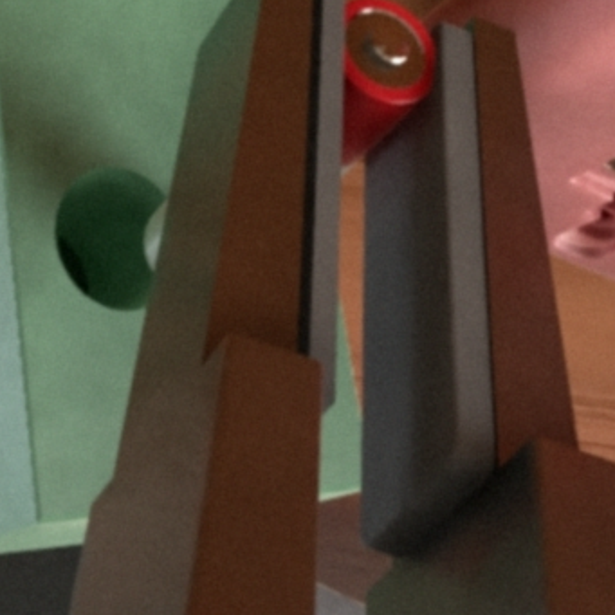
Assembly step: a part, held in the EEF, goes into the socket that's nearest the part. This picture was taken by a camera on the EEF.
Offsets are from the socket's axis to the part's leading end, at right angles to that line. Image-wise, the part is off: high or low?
Low
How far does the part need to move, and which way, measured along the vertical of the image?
4.4 mm toward the top
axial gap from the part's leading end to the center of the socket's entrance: 3.5 mm
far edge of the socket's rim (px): (174, 209)
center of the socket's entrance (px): (120, 237)
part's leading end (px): (188, 251)
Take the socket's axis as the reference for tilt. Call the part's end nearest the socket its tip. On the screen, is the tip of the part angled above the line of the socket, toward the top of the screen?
No
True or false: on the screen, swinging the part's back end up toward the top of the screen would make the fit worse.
True
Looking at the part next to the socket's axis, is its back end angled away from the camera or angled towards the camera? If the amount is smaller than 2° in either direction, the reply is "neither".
neither
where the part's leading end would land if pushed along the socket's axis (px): (172, 259)
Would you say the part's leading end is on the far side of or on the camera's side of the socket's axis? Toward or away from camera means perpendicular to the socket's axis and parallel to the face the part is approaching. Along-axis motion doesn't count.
far side
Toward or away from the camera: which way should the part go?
Toward the camera
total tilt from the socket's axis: 10°
